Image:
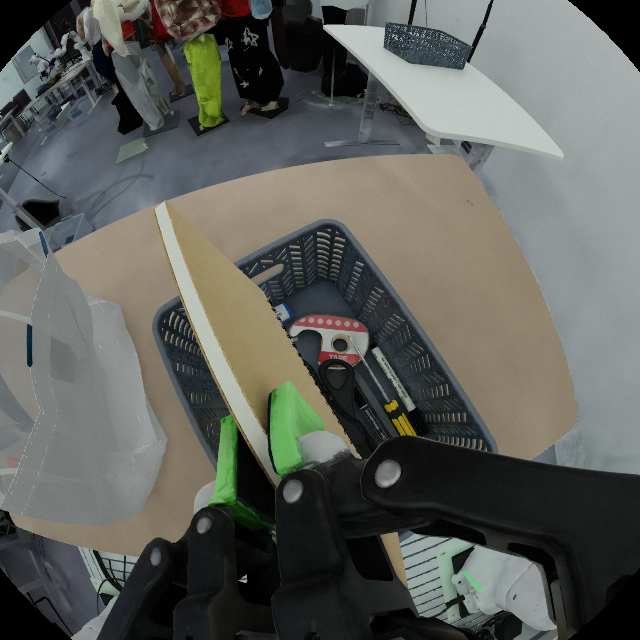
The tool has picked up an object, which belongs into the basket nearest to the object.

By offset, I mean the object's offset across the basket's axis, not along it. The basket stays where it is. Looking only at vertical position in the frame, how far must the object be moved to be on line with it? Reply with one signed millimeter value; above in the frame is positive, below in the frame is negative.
+2 mm
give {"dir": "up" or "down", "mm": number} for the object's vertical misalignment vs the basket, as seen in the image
{"dir": "down", "mm": 2}
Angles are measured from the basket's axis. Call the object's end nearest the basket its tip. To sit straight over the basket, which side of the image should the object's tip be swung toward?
Left
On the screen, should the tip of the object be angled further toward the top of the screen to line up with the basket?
No
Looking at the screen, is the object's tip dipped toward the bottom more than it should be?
No
